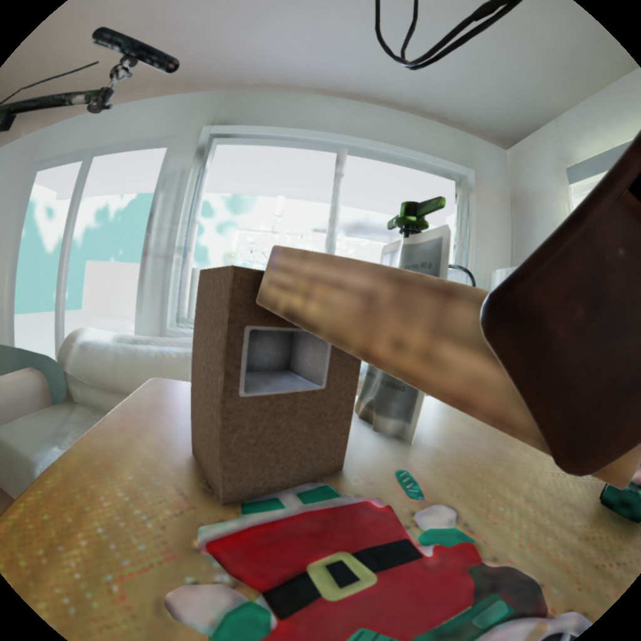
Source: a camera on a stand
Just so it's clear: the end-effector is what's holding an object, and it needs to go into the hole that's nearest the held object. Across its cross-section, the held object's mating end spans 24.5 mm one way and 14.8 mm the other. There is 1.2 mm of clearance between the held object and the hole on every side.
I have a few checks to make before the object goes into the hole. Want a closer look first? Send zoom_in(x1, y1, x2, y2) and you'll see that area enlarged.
zoom_in(160, 120, 520, 480)
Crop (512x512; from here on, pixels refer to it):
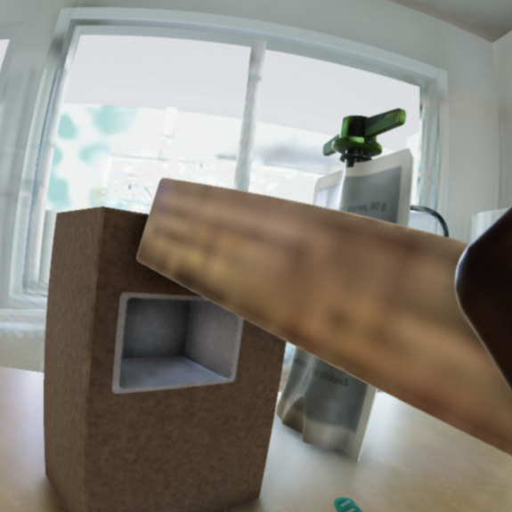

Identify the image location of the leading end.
(201, 233)

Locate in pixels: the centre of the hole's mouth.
(184, 343)

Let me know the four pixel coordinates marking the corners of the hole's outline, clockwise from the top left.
(126, 297), (241, 302), (231, 378), (118, 389)

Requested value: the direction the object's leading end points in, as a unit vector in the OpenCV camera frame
[-0.63, -0.30, 0.72]

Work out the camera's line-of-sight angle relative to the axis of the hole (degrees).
36°

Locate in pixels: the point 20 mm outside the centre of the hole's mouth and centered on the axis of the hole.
(252, 372)

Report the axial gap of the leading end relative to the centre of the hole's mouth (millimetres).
3.3 mm

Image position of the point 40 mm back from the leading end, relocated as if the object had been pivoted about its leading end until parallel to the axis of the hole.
(404, 246)

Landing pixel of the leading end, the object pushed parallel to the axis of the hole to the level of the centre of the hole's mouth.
(191, 232)

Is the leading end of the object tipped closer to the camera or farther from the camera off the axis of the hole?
Closer

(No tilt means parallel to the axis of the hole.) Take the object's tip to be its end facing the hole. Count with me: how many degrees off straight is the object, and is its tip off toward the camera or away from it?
4 degrees, toward the camera.

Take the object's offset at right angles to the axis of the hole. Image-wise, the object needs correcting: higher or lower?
Lower

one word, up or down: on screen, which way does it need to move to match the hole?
down

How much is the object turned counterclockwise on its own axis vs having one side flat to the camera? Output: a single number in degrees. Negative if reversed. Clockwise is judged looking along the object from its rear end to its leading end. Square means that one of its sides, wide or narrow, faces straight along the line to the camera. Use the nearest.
3

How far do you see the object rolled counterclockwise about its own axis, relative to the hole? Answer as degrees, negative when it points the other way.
-5

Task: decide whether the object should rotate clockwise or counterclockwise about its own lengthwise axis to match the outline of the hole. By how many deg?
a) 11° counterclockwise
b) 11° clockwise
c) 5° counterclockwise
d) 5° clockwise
c

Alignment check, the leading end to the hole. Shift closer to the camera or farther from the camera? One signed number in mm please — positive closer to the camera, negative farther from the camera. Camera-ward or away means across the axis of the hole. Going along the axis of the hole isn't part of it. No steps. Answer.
-4.6

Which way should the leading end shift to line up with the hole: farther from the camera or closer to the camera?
Farther

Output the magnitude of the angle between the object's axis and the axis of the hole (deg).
10°
